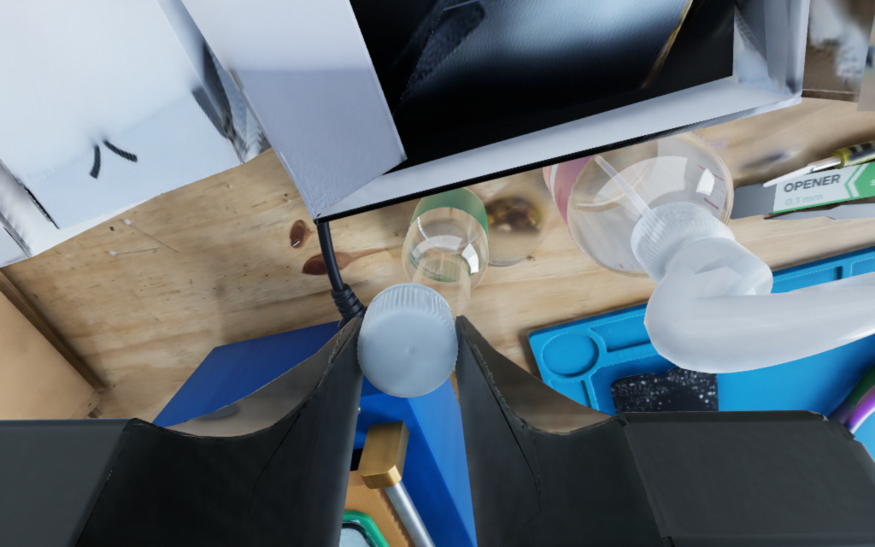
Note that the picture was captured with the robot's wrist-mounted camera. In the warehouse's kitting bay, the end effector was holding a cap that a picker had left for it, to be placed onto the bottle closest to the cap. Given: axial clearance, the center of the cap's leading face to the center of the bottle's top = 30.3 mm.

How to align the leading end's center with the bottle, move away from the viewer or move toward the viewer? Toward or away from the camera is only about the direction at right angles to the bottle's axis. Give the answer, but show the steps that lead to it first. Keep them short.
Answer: Leading end at (409, 325), bottle at (438, 301)
Gap along the axis ≈ 30.3 mm
Pushed straight on, it lands at (418, 282)
Its miss has a component of 15.2 px toward the viewer
Scale that way ≈ 2.01 px/mm
Offset = 15.2 / 2.01 = 7.6 mm
Answer: away

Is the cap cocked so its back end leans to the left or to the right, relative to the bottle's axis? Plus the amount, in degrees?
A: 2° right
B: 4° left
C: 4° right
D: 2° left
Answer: C

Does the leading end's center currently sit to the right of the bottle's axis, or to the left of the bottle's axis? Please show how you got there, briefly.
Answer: Leading end at (409, 325), bottle at (438, 301)
Gap along the axis ≈ 30.3 mm
Pushed straight on, it lands at (418, 282)
Its miss has a component of 22.8 px to the left
Scale that way ≈ 2.37 px/mm
Offset = 22.8 / 2.37 = 9.6 mm
Answer: left

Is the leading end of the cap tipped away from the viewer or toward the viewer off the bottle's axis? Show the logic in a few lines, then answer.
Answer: If it were straight, the cap would be seen about 37° from end-on
It's seen about 22° from end-on
Its back end leans 37 - 22 = 15° toward the viewer, so its leading end points away from the viewer
Answer: away
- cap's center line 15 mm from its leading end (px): (408, 343)
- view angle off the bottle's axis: 33°
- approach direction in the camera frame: [0.07, -0.49, 0.87]
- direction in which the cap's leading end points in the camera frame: [-0.04, -0.27, 0.96]
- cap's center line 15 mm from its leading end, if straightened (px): (402, 352)
